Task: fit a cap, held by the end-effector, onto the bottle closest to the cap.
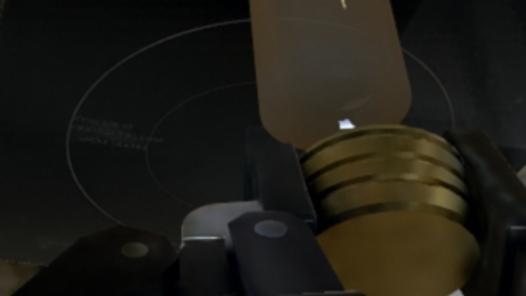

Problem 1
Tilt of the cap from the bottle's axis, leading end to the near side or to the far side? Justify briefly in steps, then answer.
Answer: Leading end at (373, 183)
10 mm back along its center line: (381, 231)
If it were straight, that would be at (382, 233)
The difference has a component of 2.2 px to the near side
At about 3.15 px/mm, that's 2.2 / 3.15 = 0.7 mm
Its tail end leans asin(0.7 / 10) = 4° that way, so its leading end points to the far side
Answer: far side

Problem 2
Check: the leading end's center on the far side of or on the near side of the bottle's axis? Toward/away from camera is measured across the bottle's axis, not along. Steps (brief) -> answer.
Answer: Leading end at (373, 183), bottle at (334, 106)
Gap along the axis ≈ 5.3 mm
Pushed straight on, it lands at (368, 159)
Its miss has a component of 57.4 px to the far side
Scale that way ≈ 3.55 px/mm
Offset = 57.4 / 3.55 = 16.2 mm
Answer: far side

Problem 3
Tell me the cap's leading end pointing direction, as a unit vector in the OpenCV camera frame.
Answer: [0.00, -0.71, 0.70]

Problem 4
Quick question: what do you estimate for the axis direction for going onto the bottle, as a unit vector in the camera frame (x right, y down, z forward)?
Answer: [-0.03, -0.75, 0.66]

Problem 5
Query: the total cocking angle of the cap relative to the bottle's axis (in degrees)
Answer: 4°
